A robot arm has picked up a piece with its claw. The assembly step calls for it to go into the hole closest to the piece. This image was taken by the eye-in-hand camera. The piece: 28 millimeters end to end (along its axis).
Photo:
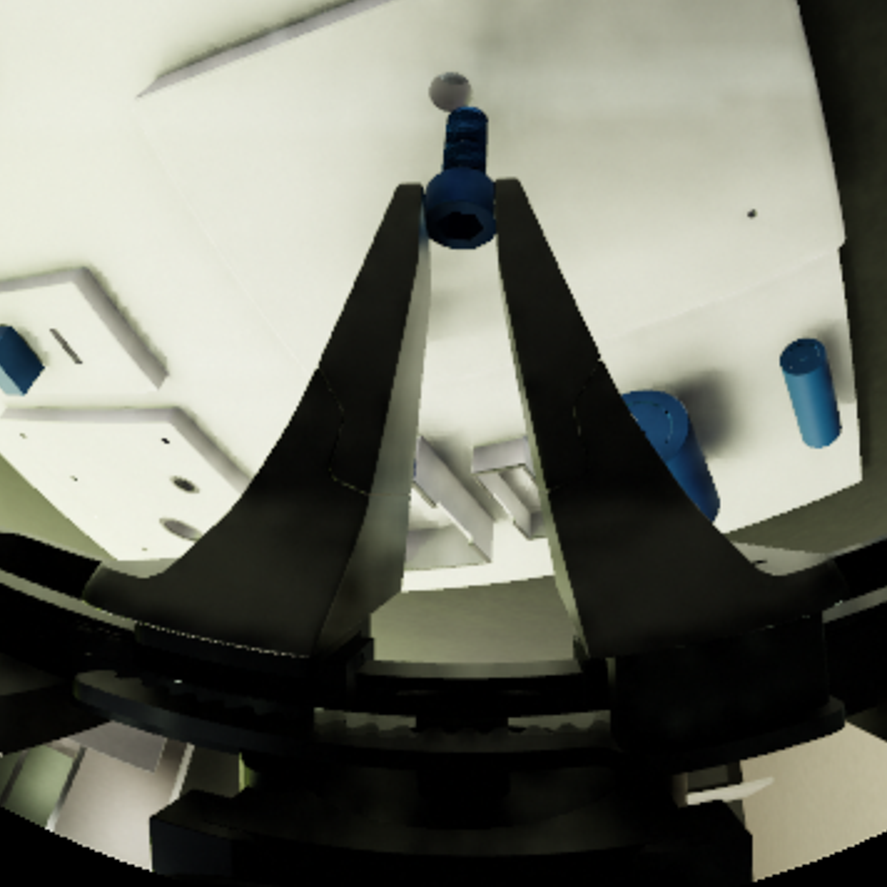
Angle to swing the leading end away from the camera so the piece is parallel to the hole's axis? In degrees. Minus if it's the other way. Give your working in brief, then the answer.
If it were straight, the piece would be seen about 27° from end-on
It's seen about 39° from end-on
Its back end leans 39 - 27 = 12° further from the camera, so its leading end points nearer to the camera
Answer: 12
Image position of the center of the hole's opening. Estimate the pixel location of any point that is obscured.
[451, 92]
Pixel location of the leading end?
[467, 120]
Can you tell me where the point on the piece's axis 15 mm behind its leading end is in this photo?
[463, 172]
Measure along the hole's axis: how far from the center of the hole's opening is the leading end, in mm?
9.7 mm
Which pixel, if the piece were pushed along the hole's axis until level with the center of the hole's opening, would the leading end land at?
[469, 99]
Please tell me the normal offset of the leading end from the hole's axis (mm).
4.2
